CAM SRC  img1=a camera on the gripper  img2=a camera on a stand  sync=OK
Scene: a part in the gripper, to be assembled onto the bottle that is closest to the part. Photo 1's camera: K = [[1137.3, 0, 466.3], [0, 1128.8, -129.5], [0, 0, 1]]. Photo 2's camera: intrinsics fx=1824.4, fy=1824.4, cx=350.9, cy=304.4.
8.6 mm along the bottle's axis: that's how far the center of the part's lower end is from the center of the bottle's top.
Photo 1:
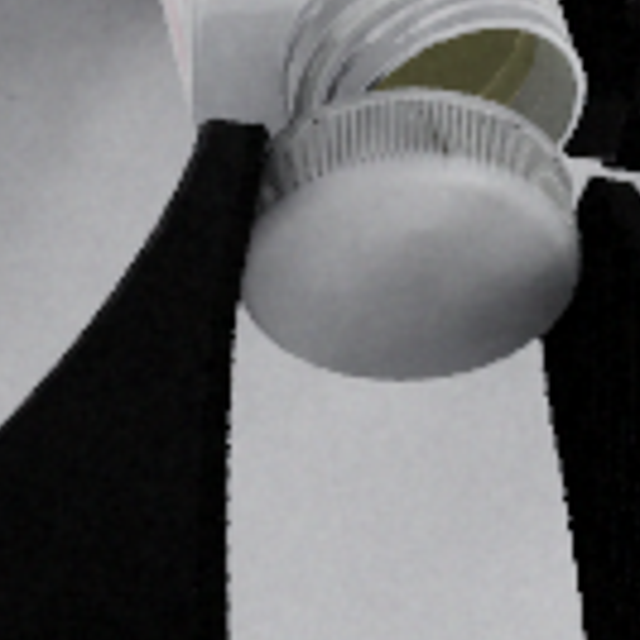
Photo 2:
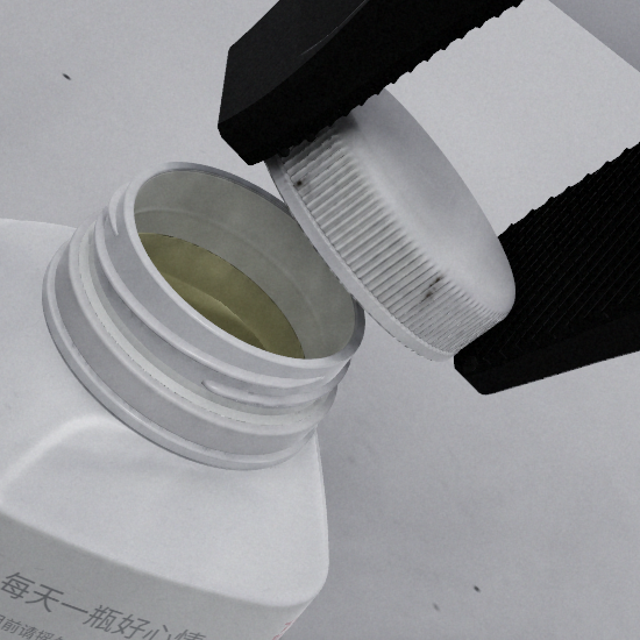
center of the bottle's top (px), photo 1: (464, 129)
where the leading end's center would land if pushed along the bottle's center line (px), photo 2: (318, 278)
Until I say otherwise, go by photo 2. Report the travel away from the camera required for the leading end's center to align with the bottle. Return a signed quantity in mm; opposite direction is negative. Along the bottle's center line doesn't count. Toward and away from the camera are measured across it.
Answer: -7.0
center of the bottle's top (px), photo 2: (249, 260)
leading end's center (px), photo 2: (355, 232)
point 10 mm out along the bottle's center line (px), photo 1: (495, 184)
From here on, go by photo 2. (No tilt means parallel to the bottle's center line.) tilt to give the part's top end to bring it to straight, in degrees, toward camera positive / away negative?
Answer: +12.8°
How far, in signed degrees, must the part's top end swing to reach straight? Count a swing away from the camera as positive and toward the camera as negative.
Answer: -12.8°
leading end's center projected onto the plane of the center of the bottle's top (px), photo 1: (384, 156)
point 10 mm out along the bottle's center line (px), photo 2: (291, 204)
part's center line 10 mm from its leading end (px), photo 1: (408, 276)
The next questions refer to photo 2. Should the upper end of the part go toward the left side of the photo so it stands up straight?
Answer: Yes
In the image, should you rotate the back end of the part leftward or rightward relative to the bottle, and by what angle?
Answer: Leftward, 14.8°
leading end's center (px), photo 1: (407, 205)
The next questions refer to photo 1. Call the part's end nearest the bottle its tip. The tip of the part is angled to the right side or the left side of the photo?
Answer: It is angled to the right side.
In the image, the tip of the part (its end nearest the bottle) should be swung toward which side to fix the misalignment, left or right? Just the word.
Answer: left
